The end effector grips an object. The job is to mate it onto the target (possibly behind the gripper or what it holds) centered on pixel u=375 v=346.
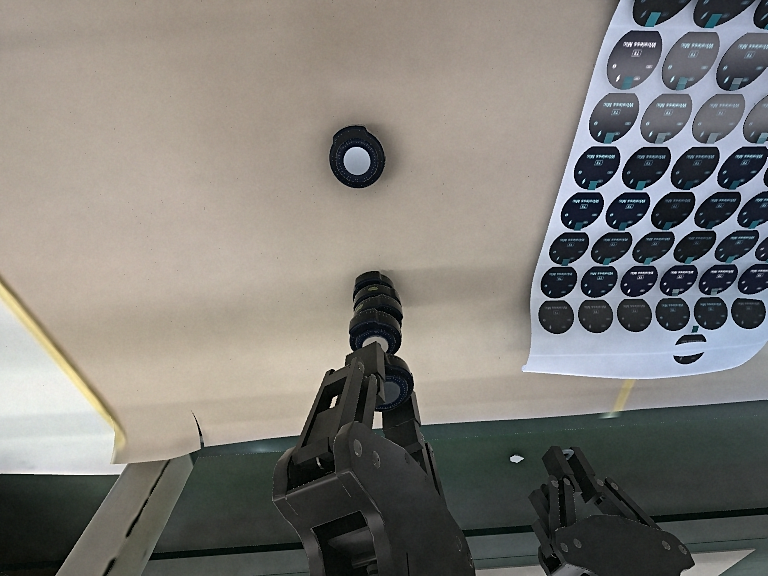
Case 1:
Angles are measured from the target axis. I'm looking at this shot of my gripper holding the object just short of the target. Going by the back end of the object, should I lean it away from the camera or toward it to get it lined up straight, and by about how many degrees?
Away from the camera, 8°
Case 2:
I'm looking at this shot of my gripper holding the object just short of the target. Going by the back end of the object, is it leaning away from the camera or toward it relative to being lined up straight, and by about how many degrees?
Toward the camera, 8°
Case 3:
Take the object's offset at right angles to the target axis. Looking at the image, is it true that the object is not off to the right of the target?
No
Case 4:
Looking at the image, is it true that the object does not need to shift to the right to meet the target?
Yes
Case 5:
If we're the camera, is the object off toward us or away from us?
away from us
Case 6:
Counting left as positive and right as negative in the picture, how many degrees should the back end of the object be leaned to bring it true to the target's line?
8°
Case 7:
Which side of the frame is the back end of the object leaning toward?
Right
